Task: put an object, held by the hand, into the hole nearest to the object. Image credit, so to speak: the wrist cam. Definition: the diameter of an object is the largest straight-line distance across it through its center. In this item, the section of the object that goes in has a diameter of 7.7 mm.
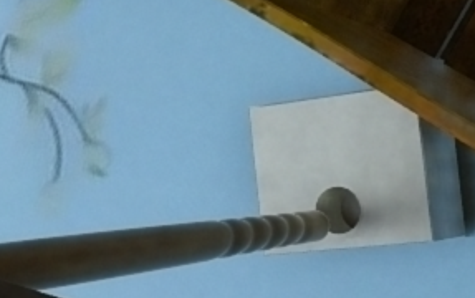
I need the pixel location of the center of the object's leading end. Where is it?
(315, 225)

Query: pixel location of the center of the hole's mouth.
(337, 210)

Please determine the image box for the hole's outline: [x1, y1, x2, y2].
[315, 186, 360, 234]

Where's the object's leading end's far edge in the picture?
(301, 226)

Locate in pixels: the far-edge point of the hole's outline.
(315, 212)

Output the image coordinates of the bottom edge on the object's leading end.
(317, 241)

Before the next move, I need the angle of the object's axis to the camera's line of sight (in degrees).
18.6°

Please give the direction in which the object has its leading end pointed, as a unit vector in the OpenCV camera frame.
[0.44, 0.04, 0.90]

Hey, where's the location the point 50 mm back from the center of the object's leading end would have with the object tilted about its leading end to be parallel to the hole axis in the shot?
(236, 233)

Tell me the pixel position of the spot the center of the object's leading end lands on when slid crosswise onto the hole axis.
(322, 211)

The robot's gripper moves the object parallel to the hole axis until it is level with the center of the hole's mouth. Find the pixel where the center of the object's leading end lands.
(331, 224)

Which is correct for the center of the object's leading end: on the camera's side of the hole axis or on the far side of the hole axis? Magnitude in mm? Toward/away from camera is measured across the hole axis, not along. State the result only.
far side, 2 mm

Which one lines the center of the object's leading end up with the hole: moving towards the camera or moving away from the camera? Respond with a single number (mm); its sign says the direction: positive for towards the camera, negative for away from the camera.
2

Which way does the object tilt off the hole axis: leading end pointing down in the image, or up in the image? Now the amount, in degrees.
up, 0.6°

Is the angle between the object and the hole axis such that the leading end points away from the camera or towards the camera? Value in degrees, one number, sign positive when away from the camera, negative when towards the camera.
1.0
